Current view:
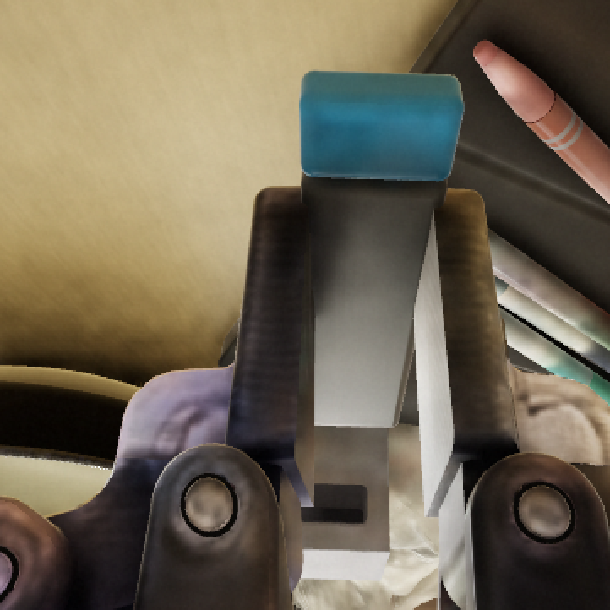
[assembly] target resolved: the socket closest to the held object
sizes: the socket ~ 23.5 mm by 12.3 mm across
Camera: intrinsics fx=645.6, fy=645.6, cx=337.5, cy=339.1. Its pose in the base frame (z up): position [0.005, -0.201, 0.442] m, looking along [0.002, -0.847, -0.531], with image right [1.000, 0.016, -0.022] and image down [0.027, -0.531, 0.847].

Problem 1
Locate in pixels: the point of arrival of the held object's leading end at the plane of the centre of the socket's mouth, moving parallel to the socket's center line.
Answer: (343, 529)
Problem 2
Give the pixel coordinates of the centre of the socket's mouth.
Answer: (330, 503)
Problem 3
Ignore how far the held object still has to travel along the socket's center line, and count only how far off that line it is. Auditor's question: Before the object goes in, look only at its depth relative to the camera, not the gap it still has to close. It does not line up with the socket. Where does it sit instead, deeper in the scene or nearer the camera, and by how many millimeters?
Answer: Nearer the camera, 8 mm
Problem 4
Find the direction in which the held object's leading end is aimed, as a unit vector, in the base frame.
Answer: [-0.01, -1.00, 0.08]
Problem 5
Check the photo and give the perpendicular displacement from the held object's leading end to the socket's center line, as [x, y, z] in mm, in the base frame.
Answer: [-4.2, 0.0, -8.2]
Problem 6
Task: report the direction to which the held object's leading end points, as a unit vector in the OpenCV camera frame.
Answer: [-0.03, 0.60, 0.80]
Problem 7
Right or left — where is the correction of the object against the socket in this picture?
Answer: Left
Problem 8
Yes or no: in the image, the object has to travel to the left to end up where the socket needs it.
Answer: Yes
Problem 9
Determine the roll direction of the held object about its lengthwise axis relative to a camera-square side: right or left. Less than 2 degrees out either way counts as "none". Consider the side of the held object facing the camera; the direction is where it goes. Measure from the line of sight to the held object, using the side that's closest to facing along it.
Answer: Right
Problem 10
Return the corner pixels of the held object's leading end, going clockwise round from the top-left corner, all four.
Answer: (307, 397), (397, 399), (398, 430), (305, 428)
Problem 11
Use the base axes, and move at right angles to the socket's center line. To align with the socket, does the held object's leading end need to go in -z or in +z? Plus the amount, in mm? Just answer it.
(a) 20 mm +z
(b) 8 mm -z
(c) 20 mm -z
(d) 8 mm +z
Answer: b
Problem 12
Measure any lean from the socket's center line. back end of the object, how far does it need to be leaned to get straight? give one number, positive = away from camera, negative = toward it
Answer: -5°
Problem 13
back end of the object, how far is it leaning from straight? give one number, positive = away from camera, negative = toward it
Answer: +5°
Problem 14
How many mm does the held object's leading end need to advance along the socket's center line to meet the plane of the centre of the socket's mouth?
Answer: 82 mm
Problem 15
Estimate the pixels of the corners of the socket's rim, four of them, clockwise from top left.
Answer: (293, 482), (367, 485), (367, 523), (291, 521)
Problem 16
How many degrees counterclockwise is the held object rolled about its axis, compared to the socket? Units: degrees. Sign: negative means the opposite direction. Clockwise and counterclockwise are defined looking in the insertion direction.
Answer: 0
